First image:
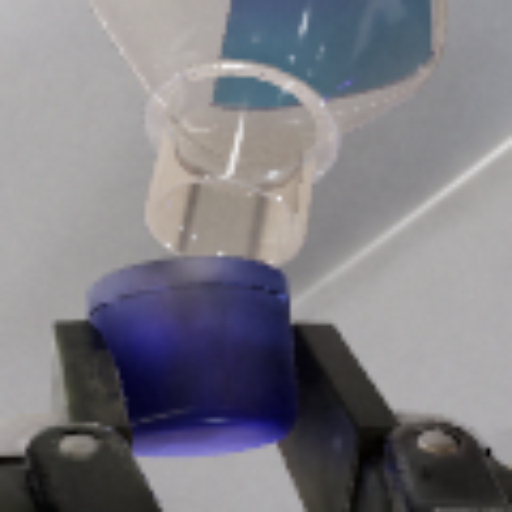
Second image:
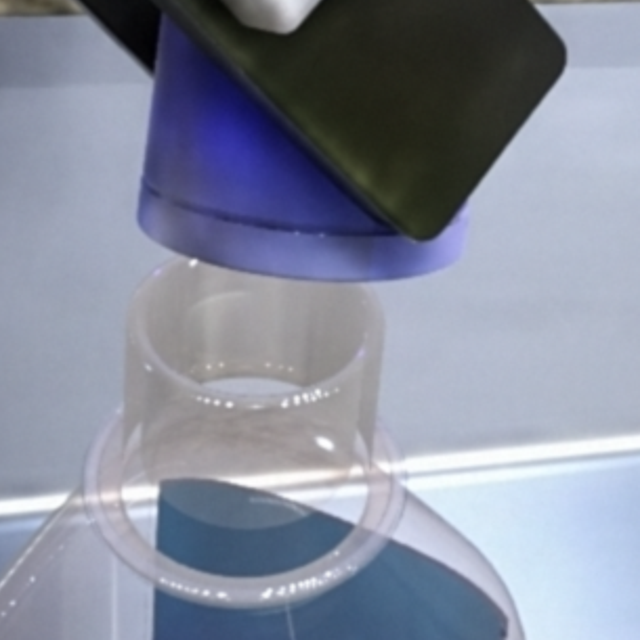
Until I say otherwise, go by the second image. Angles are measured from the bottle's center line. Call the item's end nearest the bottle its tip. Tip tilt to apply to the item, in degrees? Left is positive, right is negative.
-2°
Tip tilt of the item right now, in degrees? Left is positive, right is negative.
+2°
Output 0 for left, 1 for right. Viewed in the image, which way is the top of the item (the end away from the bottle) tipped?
1
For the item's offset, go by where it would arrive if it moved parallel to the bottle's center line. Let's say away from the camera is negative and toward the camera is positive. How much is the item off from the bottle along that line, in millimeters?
+2.0 mm
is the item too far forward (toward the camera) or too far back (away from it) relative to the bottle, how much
too far forward, 2.0 mm
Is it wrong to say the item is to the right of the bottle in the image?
No
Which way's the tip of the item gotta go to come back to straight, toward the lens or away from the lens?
Away
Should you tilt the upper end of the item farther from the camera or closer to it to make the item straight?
closer
